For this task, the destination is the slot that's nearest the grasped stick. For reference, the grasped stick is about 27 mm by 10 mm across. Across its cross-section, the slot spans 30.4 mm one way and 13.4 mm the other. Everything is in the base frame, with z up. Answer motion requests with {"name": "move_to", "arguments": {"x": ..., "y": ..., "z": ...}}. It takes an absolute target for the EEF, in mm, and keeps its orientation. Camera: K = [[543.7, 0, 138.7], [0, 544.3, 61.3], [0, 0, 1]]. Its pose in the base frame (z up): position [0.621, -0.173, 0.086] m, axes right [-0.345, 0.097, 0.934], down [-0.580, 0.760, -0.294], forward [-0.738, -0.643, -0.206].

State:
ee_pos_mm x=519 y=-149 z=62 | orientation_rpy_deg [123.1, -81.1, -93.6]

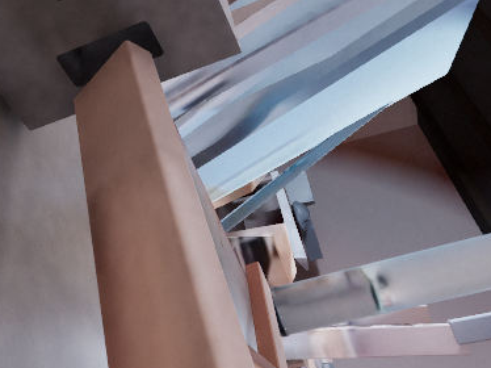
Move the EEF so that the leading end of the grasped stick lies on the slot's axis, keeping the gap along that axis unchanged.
{"name": "move_to", "arguments": {"x": 524, "y": -150, "z": 63}}
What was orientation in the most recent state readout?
[123.1, -81.1, -93.6]
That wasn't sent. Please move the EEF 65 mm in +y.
{"name": "move_to", "arguments": {"x": 519, "y": -84, "z": 62}}
